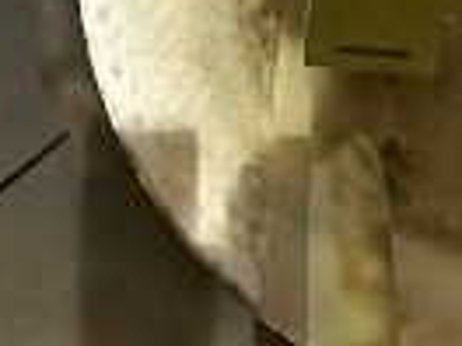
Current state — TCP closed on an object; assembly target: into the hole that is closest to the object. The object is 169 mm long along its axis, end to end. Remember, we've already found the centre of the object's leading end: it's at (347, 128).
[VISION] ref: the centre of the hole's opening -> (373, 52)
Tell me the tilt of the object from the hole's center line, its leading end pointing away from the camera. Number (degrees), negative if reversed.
-0.4
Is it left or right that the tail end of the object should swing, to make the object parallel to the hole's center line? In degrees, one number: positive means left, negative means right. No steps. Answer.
0.3
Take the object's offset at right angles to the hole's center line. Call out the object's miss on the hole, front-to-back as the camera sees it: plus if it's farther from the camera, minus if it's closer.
+2 mm
